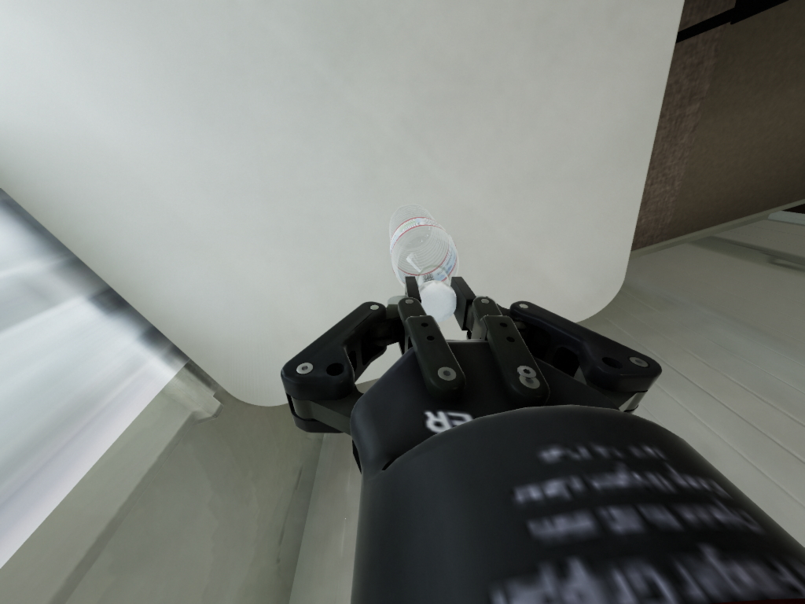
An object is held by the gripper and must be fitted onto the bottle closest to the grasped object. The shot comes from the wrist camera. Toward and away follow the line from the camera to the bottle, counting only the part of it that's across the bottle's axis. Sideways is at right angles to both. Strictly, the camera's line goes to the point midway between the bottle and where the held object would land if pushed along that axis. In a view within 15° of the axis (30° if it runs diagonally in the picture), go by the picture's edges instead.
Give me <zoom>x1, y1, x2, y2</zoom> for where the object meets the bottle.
<zoom>370, 250, 470, 350</zoom>
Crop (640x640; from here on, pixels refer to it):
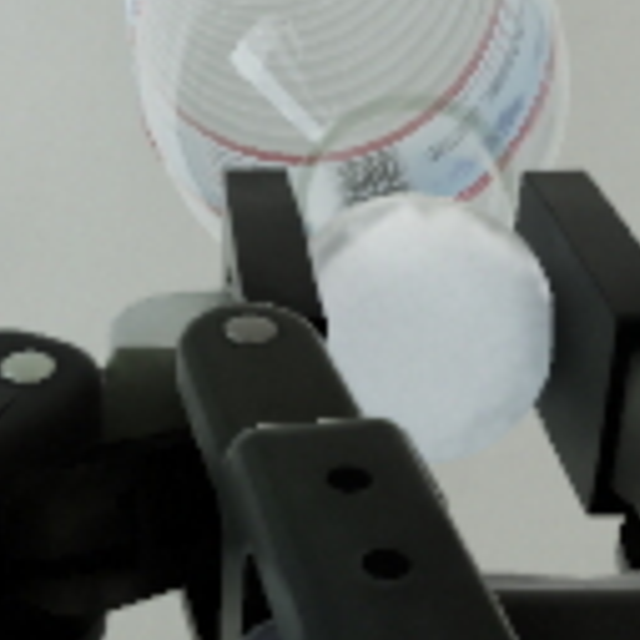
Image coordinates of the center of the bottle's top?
(419, 238)
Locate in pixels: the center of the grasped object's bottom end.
(405, 325)
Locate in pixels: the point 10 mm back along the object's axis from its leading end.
(424, 332)
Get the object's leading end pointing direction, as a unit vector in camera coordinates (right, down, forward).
[-0.06, -0.08, 0.99]
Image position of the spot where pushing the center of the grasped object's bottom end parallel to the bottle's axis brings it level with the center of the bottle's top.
(378, 250)
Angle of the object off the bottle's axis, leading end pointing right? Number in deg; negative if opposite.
-9
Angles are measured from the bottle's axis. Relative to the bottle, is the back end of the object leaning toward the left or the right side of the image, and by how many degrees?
Toward the right side, 9 degrees
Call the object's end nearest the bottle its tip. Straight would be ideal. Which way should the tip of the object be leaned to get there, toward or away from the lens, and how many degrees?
Toward the lens, 25°
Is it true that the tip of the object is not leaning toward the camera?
Yes
